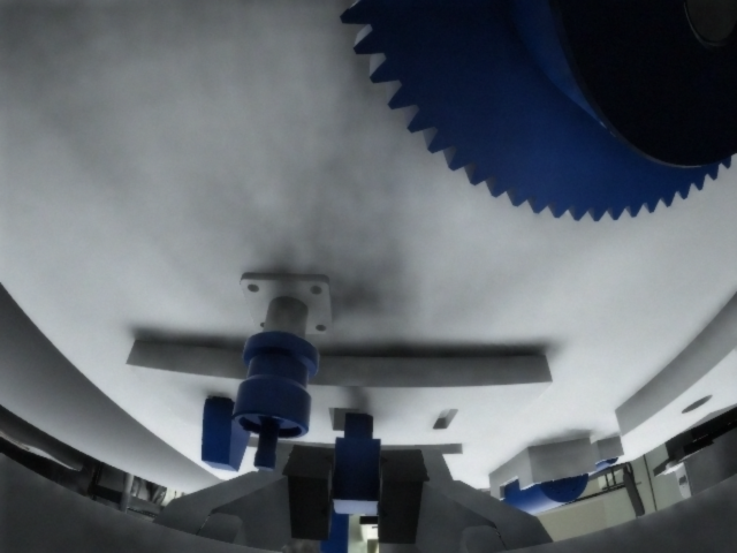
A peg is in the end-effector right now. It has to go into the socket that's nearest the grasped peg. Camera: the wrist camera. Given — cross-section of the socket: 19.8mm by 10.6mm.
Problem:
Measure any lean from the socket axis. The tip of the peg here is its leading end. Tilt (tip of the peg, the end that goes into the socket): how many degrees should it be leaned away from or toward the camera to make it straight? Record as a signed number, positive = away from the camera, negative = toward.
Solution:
-4°
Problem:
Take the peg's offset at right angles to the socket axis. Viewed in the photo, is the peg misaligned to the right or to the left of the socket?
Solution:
Right
